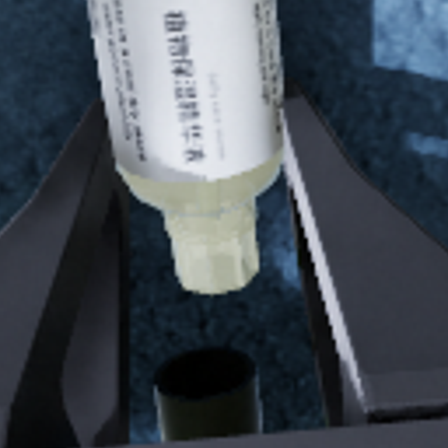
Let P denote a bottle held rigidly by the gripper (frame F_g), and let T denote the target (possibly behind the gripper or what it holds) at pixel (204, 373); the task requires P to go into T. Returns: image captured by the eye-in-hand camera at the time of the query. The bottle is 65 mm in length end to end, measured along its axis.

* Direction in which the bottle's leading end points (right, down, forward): [0.12, 0.90, 0.42]
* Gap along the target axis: 19.8 mm
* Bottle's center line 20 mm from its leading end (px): (203, 165)
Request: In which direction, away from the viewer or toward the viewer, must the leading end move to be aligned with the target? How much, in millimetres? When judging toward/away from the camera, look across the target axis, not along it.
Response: Away, 1.6 mm
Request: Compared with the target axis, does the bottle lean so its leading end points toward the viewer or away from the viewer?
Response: Away
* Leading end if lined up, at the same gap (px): (190, 270)
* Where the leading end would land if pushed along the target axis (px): (230, 374)
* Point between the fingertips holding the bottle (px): (199, 115)
